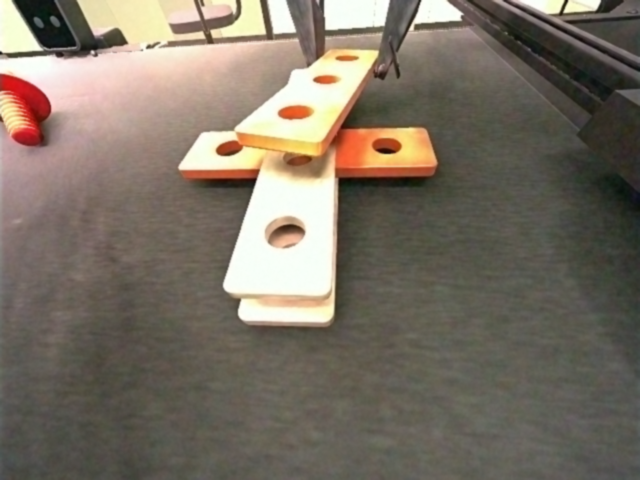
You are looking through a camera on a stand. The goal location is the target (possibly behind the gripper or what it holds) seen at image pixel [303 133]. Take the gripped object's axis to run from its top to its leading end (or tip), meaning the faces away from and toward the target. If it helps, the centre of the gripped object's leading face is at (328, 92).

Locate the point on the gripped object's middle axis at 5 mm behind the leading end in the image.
(328, 79)
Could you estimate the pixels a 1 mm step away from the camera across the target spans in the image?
1.2
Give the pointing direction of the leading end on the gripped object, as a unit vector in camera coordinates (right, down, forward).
[0.04, 0.65, 0.76]
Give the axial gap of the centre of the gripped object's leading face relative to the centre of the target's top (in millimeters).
7.8 mm
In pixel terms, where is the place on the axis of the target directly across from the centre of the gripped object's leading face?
(301, 114)
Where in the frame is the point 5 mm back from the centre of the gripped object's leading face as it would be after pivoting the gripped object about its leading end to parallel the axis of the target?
(327, 79)
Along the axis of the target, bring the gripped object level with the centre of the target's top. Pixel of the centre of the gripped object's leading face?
(328, 109)
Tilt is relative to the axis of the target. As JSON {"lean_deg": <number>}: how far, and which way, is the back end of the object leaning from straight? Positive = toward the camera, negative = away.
{"lean_deg": -4.4}
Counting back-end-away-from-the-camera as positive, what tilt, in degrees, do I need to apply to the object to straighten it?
-4.4 degrees
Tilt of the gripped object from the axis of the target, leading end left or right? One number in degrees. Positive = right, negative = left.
-1.9
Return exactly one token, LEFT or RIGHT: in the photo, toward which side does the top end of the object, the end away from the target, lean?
RIGHT
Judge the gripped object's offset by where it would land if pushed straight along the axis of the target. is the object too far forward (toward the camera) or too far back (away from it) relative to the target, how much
too far back, 18.8 mm
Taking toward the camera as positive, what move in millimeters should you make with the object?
18.8 mm
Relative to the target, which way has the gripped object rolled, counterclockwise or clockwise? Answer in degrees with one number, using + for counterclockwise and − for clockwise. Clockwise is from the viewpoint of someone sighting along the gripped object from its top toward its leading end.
-14.9
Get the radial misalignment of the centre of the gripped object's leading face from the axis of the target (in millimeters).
22.5 mm
